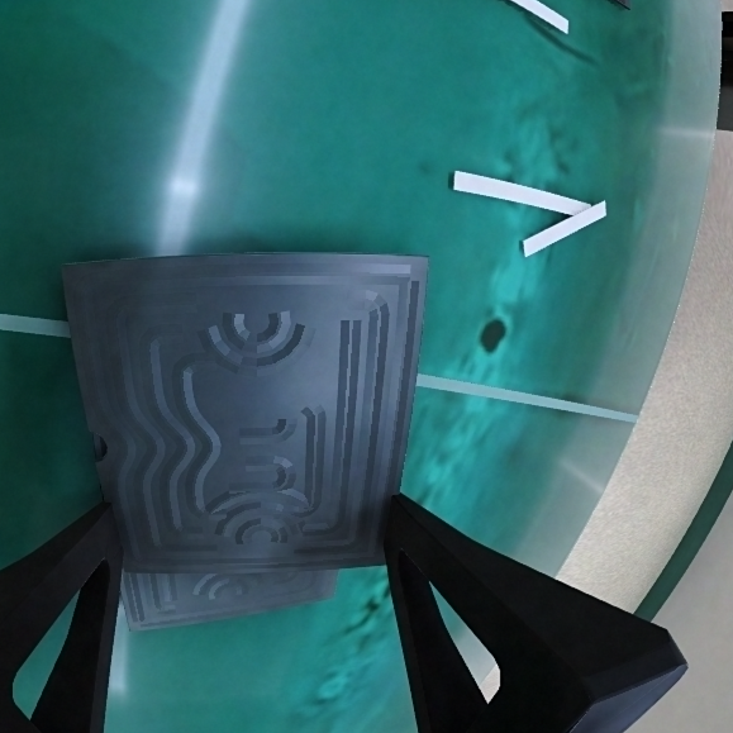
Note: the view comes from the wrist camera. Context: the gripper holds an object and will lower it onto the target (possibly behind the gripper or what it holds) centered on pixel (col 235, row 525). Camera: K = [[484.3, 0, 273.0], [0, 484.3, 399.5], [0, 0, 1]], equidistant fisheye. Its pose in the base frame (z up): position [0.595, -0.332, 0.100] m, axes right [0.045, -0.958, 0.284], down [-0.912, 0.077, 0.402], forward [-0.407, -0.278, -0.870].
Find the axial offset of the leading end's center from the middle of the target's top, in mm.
14 mm
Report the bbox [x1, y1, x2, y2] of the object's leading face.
[63, 254, 426, 568]
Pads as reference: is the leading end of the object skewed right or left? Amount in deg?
Hard to tell from this view: somewhere between 16° left and 15° right. A closer look or another angle would help.
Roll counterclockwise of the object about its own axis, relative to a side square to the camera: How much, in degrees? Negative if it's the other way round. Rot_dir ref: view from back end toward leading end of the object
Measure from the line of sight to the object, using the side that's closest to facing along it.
+1
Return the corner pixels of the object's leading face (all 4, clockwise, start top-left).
(63,263), (426,254), (384,560), (125,568)
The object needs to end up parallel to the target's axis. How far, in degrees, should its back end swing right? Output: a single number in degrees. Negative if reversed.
+14
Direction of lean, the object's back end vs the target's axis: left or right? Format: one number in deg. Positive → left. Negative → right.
+14
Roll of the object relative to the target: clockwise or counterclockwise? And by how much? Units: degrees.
counterclockwise, 3°
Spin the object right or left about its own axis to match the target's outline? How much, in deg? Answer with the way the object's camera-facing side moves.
right, 3°
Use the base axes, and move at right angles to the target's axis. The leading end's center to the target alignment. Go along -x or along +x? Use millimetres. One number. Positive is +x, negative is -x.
-35
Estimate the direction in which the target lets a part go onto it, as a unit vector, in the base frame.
[0.00, 0.00, -1.00]
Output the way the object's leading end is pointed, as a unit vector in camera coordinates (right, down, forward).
[-0.05, -0.45, 0.89]
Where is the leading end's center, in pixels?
(249,439)
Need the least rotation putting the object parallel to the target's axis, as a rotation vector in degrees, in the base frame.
[14, 3, 0]
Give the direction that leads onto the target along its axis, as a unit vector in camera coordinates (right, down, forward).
[-0.28, -0.40, 0.87]
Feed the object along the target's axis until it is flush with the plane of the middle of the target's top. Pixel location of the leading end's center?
(235,411)
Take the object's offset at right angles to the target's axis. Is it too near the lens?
Yes
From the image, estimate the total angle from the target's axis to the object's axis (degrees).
14°
